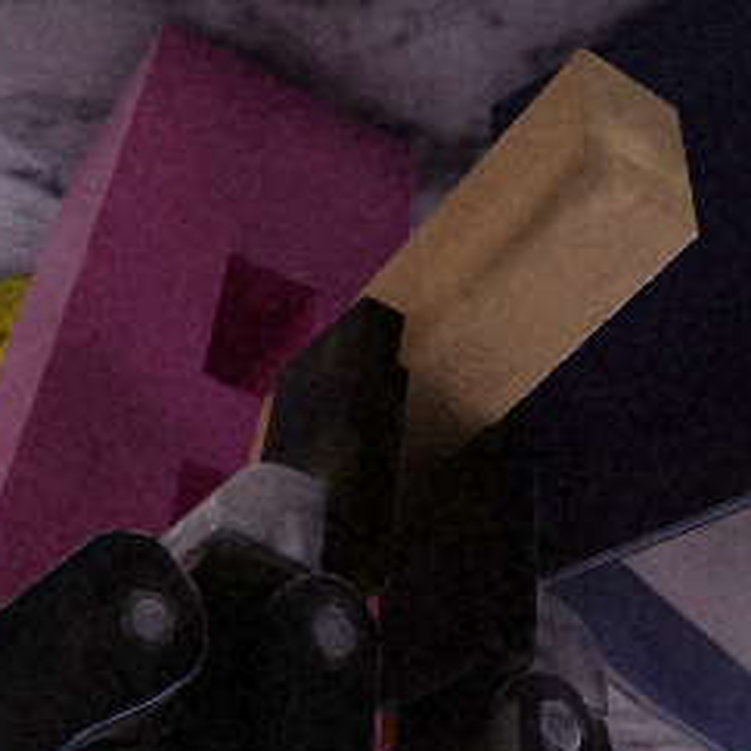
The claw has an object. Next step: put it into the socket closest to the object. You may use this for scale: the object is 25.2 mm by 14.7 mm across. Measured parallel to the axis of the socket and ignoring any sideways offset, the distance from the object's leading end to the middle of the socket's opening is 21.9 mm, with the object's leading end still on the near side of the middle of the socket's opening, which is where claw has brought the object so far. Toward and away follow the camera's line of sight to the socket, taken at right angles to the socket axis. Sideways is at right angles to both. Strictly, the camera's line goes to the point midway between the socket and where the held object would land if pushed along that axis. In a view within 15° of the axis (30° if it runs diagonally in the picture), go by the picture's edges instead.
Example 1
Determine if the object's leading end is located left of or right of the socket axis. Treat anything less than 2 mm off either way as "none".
none
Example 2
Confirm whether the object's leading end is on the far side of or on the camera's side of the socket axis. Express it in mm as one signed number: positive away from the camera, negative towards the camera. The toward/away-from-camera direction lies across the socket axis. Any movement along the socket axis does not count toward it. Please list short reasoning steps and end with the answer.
Leading end at x=290, y=488, socket at x=222, y=561
Gap along the axis ≈ 21.9 mm
Pushed straight in, it lands at x=221, y=558
Its miss has a component of 1.5 px away from the camera
Scale that way ≈ 5.56 px/mm
Offset = 1.5 / 5.56 = 0.3 mm
Final answer: 0.3
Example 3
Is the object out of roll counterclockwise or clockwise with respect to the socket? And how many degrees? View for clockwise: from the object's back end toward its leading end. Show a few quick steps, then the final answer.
Across its leading end, its midline runs from x=246, y=464 to x=334, y=511
Matched to the socket, that would run from x=245, y=468 to x=334, y=507
So it's rolled about 6° clockwise
Final answer: clockwise, 6°
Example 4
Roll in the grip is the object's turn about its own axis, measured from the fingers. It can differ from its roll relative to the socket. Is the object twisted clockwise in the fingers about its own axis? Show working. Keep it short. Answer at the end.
Across its leading end, its midline runs from x=246, y=464 to x=334, y=511
Square in the fingers, that would run from x=245, y=468 to x=334, y=507
So it's rolled about 6° clockwise
Final answer: yes
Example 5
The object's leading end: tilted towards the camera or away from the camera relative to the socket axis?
towards
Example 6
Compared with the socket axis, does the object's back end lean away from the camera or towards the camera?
away
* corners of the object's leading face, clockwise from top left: x=263, y=399, x=345, y=444, x=320, y=586, x=227, y=537
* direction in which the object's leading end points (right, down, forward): [-0.54, 0.68, 0.50]
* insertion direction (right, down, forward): [-0.51, 0.66, 0.56]
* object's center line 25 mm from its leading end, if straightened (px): x=382, y=395
